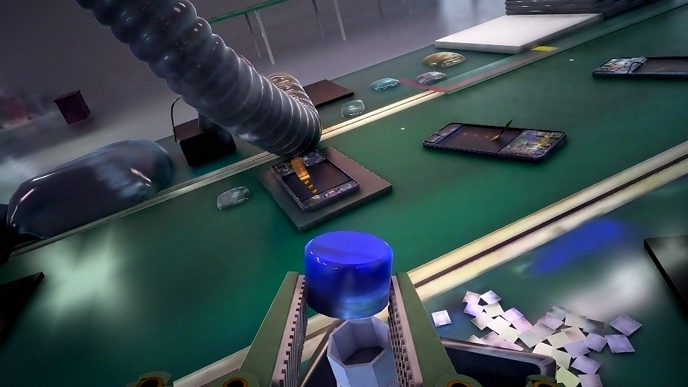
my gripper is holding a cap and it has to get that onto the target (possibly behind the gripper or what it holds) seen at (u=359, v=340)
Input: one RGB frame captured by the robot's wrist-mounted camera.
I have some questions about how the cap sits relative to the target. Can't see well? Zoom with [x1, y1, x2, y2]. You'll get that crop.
[200, 157, 430, 387]
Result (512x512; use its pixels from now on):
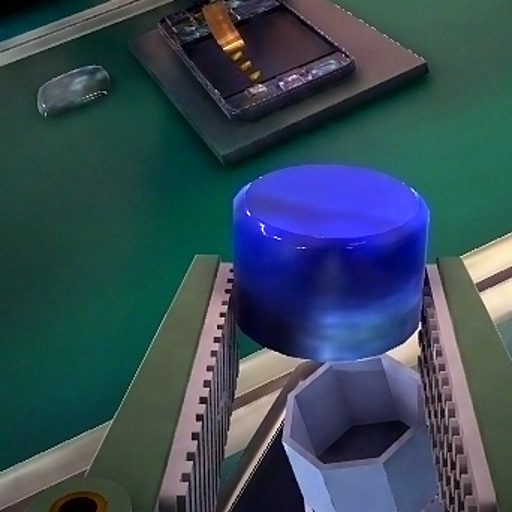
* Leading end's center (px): [326, 307]
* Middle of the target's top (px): [354, 408]
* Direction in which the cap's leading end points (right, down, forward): [-0.03, 0.95, 0.31]
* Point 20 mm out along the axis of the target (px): [328, 328]
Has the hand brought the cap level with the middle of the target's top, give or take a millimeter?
No
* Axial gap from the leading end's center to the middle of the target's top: 21.1 mm
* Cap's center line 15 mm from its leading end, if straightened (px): [305, 242]
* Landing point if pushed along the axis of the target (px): [353, 390]
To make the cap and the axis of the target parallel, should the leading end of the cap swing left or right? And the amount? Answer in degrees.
18° right
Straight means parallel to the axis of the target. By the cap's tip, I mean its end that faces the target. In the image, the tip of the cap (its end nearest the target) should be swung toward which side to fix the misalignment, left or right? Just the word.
right
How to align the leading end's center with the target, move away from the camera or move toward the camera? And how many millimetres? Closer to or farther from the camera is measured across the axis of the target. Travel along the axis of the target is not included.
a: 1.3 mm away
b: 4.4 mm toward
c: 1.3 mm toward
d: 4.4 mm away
b
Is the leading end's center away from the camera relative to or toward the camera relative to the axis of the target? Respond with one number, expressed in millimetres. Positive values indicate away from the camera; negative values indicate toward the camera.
4.4
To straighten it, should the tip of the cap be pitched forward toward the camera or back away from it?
The tip should be pitched back away from the camera.
